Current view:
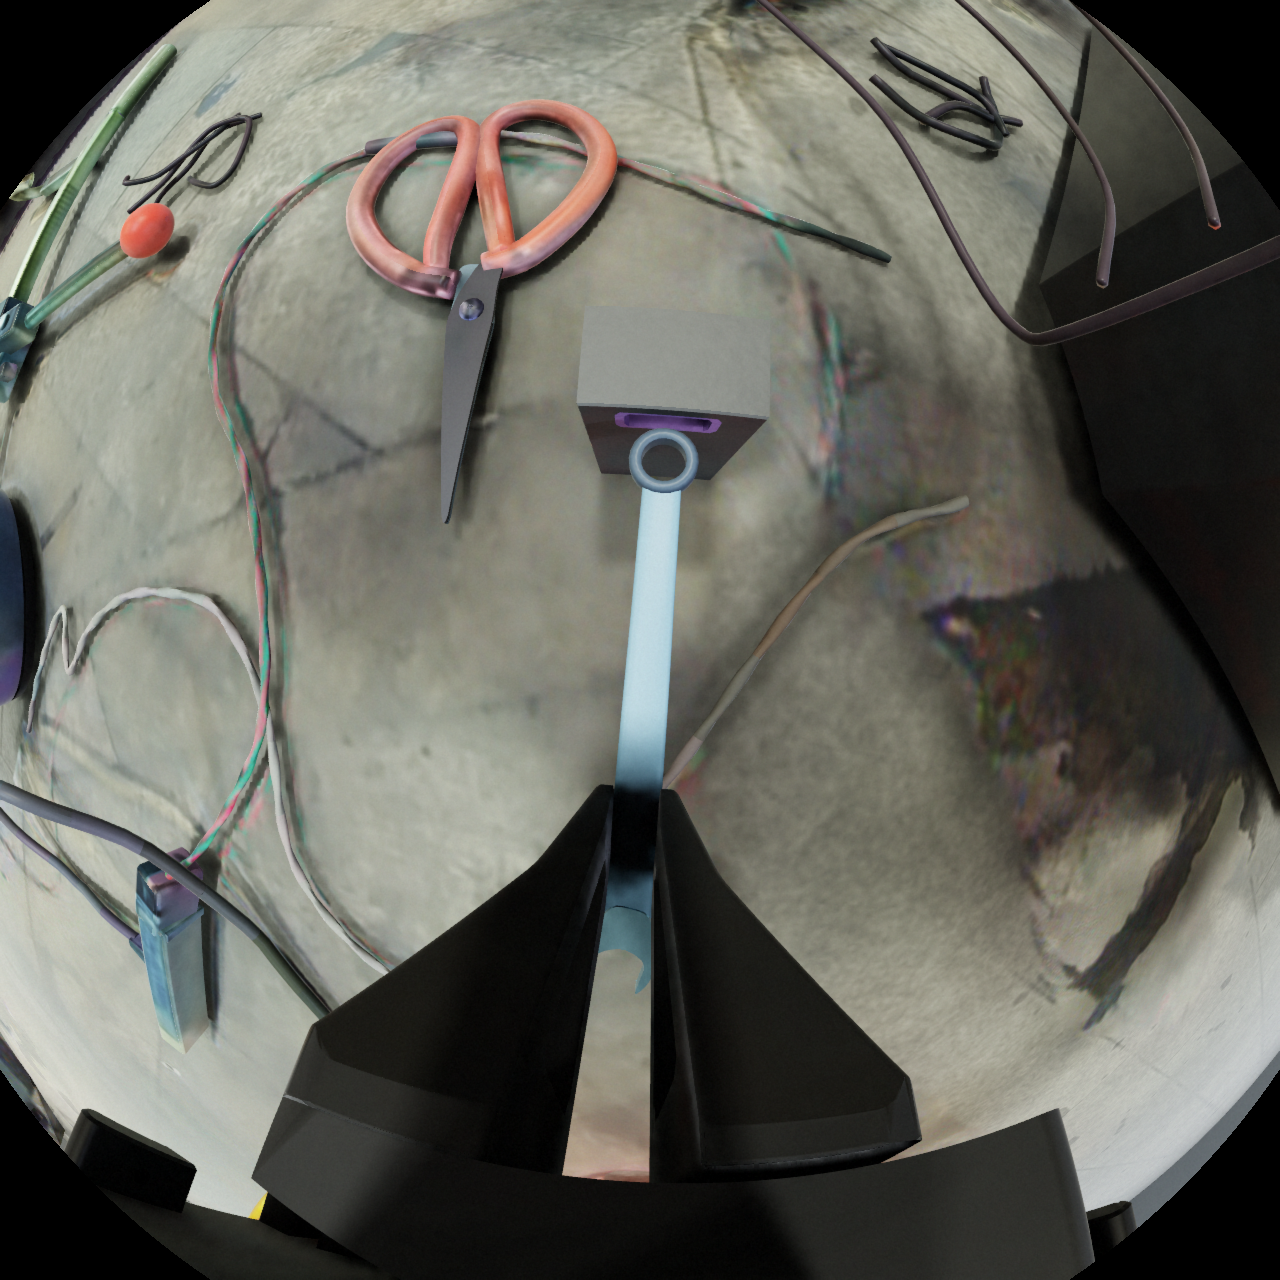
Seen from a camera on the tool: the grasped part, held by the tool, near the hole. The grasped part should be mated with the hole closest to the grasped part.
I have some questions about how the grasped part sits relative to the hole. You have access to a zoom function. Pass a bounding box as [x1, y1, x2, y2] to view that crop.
[480, 270, 890, 680]
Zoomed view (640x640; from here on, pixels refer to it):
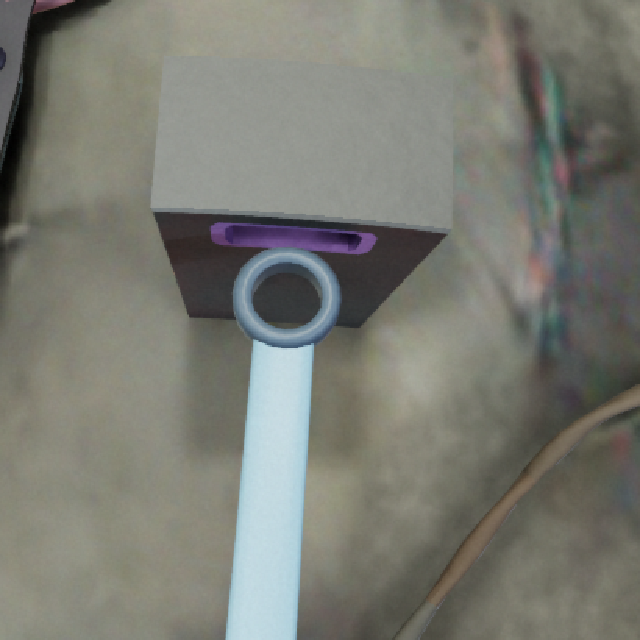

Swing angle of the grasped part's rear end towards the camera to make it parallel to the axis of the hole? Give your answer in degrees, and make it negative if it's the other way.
-6

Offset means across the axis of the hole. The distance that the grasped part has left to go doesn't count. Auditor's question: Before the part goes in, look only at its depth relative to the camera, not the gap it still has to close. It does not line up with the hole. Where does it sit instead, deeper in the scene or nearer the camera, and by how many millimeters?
Nearer the camera, 5.5 mm

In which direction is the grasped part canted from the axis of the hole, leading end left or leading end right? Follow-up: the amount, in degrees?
Right, 1°

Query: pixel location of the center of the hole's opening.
x=292, y=238

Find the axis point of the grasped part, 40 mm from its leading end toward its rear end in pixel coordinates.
x=266, y=557

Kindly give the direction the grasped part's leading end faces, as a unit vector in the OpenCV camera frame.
[0.08, -1.00, -0.04]

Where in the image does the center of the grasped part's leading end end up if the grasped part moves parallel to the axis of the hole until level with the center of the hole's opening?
x=291, y=227
